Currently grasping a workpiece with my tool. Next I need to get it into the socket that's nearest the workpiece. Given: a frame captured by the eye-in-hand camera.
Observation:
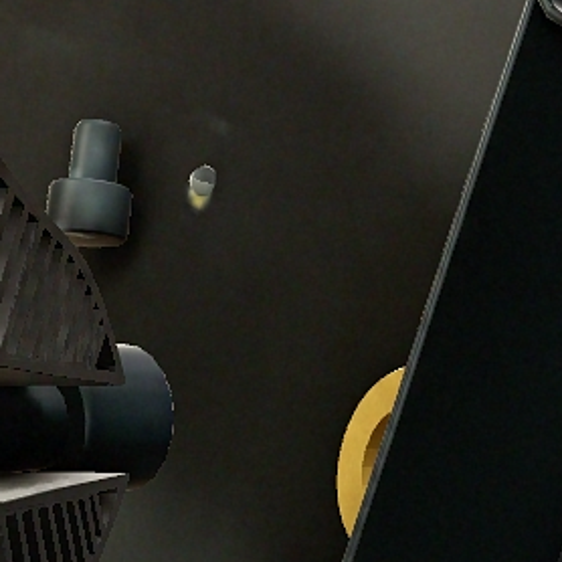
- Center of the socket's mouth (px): (400, 465)
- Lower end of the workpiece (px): (130, 417)
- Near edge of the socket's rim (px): (441, 470)
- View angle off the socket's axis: 49°
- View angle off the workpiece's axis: 53°
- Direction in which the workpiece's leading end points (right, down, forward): [0.54, 0.06, 0.84]
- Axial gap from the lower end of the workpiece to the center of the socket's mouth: 58.8 mm
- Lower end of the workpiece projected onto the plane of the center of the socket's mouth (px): (441, 459)
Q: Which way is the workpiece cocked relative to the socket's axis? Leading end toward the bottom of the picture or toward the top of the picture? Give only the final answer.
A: Up
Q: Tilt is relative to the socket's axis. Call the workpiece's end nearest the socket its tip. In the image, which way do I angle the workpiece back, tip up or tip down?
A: Tip down
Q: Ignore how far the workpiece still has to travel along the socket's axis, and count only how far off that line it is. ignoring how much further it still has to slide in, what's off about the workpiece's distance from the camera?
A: it's too close
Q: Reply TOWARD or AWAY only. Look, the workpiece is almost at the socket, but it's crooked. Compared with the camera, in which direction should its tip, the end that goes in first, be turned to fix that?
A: TOWARD
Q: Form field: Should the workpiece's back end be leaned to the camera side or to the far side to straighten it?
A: The back end should be leaned 8° to the far side.
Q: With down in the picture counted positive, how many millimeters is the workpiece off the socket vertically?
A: -1.8 mm
